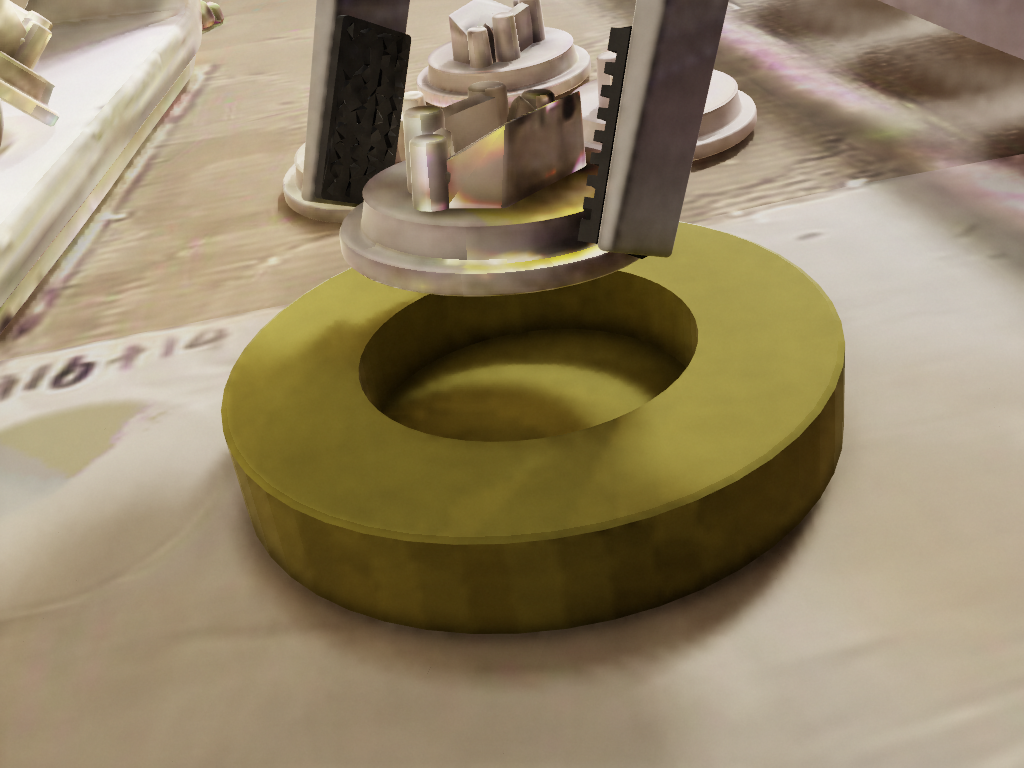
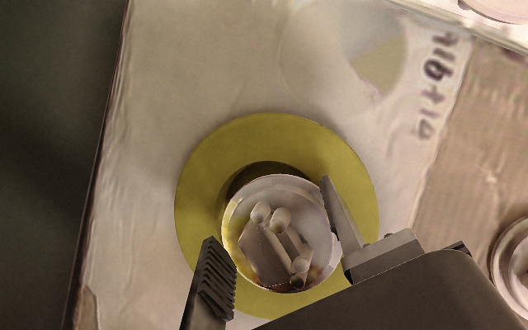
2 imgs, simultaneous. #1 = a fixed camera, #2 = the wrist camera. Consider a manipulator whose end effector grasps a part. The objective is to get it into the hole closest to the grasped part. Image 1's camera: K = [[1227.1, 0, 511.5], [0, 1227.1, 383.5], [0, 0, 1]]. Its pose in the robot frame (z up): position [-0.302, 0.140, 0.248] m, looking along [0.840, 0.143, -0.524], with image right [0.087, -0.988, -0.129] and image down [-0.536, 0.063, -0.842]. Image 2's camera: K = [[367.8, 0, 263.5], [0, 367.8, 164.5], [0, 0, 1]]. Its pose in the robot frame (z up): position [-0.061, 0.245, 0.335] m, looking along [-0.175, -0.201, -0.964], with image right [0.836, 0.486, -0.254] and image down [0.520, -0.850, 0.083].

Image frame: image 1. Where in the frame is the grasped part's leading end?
(502, 235)

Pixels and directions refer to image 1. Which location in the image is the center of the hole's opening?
(526, 343)

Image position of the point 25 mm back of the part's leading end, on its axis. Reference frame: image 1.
(493, 117)

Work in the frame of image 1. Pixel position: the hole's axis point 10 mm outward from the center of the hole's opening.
(520, 301)

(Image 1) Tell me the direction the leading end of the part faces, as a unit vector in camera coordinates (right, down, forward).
[0.07, 0.89, 0.45]

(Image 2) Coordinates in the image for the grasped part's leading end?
(281, 233)

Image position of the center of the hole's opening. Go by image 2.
(268, 218)

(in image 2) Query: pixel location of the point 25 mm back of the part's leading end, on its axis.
(274, 251)

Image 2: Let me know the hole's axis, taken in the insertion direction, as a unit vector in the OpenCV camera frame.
[0.25, -0.08, 0.96]

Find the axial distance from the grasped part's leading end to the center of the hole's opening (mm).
20 mm

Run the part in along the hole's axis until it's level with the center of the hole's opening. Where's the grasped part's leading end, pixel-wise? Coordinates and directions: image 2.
(288, 224)

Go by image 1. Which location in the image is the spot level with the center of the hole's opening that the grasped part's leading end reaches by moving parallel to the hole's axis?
(514, 316)

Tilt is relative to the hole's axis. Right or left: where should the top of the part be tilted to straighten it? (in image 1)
left

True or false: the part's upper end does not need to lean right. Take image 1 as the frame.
true

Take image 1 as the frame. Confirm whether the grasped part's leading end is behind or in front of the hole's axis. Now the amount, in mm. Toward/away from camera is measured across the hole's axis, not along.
Behind, 12 mm

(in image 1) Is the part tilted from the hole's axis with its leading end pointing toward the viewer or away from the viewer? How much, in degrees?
Toward, 5 degrees
